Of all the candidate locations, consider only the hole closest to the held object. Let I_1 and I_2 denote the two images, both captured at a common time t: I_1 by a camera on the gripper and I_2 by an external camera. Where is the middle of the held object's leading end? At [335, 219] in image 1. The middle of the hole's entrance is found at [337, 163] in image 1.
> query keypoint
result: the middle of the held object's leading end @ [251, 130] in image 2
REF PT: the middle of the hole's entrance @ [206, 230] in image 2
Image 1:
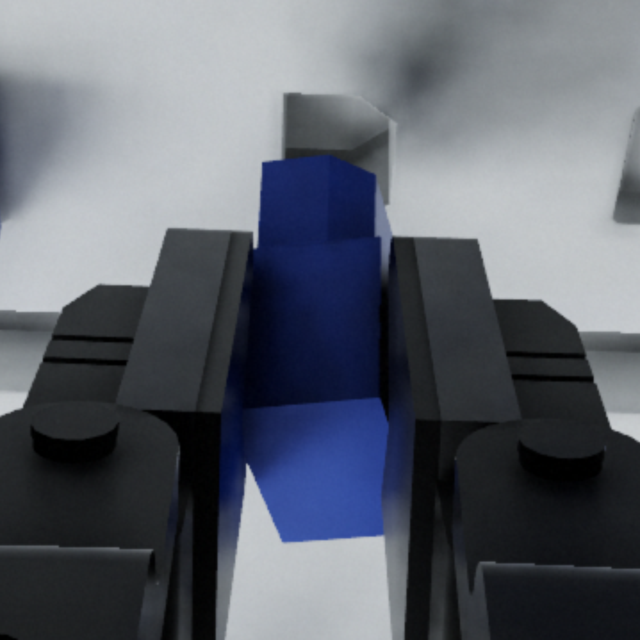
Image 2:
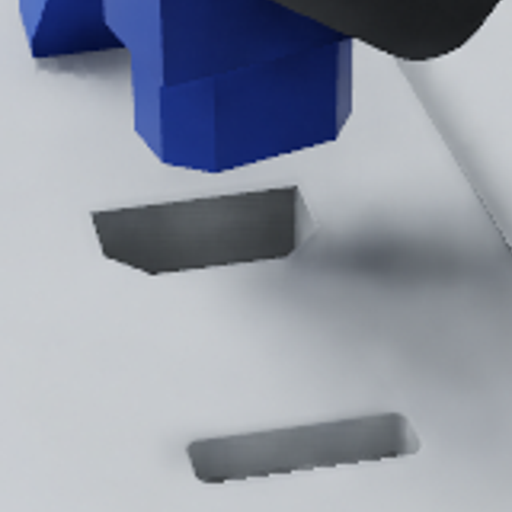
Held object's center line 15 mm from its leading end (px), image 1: [331, 363]
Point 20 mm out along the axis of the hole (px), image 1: [333, 343]
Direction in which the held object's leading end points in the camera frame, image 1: [0.03, -0.74, 0.67]
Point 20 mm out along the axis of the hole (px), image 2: [204, 30]
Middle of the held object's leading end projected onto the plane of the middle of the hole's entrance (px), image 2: [251, 223]
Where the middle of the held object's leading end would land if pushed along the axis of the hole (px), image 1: [337, 135]
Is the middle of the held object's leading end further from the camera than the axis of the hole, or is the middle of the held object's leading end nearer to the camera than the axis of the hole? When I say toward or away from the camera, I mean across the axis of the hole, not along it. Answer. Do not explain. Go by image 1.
Nearer
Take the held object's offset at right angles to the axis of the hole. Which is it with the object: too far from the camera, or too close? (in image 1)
Too close to the camera, 4 mm.
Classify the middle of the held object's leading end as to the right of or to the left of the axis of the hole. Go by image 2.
Right
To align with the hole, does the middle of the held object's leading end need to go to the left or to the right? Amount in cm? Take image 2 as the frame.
0.4 cm left
